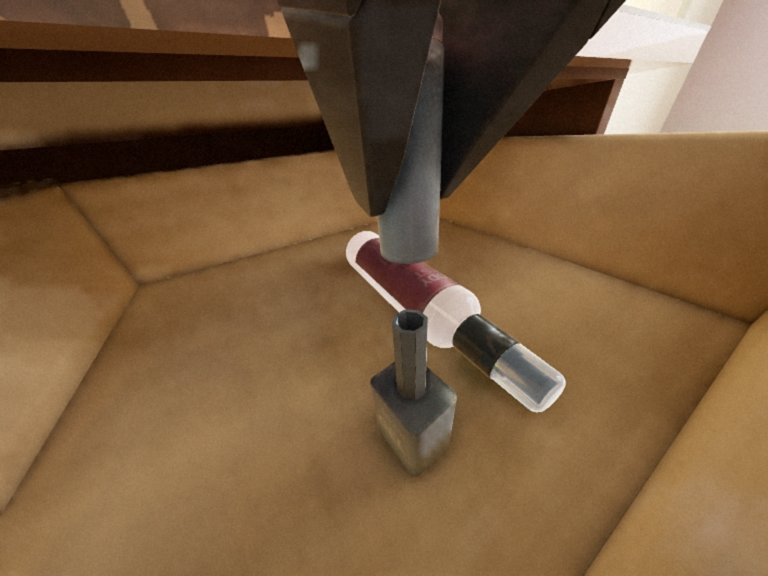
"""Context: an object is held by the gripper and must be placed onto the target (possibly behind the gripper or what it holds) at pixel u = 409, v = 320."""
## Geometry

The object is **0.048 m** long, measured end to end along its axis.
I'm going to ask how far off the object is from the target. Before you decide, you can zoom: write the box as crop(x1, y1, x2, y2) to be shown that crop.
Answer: crop(230, 110, 540, 420)
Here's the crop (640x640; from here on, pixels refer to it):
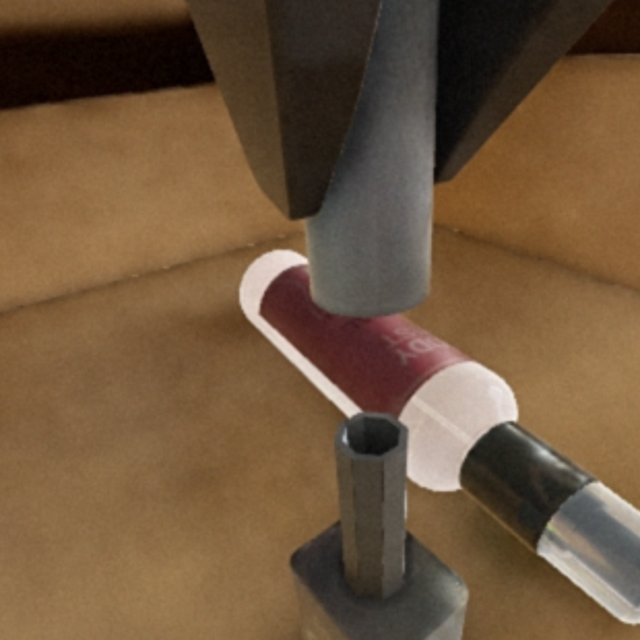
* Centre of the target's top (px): (371, 435)
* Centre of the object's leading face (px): (369, 289)
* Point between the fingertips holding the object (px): (349, 192)
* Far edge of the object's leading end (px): (369, 267)
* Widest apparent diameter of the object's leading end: 119 px
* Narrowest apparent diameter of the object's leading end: 50 px
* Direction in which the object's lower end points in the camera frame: [0.09, 0.83, 0.55]
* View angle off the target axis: 48°
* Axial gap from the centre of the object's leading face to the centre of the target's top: 25 mm
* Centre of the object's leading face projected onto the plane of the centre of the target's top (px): (372, 422)
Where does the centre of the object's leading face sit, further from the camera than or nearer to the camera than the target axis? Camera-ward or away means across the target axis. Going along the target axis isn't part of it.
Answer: Further
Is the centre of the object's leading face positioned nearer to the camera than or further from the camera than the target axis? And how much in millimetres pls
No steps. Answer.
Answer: Further, 3 mm
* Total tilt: 1°
